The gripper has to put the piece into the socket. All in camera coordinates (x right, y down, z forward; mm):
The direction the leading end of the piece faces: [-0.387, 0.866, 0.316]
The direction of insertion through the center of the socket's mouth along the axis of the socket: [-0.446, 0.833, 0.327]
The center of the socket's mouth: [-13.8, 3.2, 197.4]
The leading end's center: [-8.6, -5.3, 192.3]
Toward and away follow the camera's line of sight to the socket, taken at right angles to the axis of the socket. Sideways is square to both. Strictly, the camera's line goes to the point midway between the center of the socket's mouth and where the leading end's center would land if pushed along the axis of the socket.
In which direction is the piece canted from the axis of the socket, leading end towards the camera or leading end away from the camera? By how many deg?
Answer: 1 degree towards
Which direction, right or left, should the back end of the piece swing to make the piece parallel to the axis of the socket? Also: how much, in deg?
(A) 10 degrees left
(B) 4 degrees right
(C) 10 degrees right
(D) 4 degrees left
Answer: B
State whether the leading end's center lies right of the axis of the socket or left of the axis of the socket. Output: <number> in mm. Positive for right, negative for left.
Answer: 0.5
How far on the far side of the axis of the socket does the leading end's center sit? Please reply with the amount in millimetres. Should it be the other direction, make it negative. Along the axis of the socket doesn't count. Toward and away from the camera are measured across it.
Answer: -1.6
